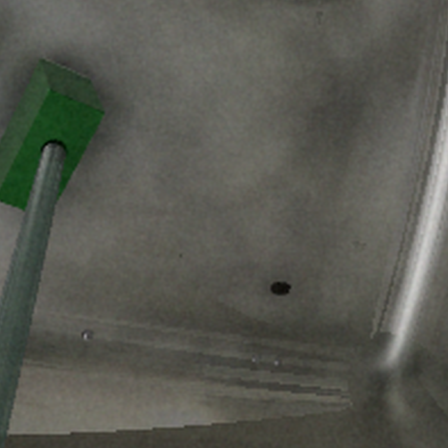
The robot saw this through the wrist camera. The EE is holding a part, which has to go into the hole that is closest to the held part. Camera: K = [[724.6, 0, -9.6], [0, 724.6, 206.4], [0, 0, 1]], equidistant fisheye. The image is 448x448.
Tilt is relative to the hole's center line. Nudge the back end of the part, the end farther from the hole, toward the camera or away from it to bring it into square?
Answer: Away from it
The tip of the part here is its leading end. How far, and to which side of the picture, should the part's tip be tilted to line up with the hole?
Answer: 10° to the left
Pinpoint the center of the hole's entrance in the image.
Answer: (53, 151)
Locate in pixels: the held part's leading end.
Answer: (53, 154)
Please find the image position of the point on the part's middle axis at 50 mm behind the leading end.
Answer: (40, 207)
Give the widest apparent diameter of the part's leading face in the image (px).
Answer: 24 px
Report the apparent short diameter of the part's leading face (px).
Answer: 22 px
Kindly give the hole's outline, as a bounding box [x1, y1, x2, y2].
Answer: [40, 139, 67, 164]
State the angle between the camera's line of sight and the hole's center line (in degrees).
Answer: 25°
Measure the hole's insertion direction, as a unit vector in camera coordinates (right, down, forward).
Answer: [-0.02, -0.48, 0.88]
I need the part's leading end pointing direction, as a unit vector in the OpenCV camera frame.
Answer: [0.17, -0.44, 0.88]
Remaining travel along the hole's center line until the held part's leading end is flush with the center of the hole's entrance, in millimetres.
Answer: 2.7 mm
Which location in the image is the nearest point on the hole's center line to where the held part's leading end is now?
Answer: (54, 154)
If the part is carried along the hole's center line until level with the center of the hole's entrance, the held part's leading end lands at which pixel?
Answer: (52, 152)
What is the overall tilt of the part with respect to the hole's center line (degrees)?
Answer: 11°
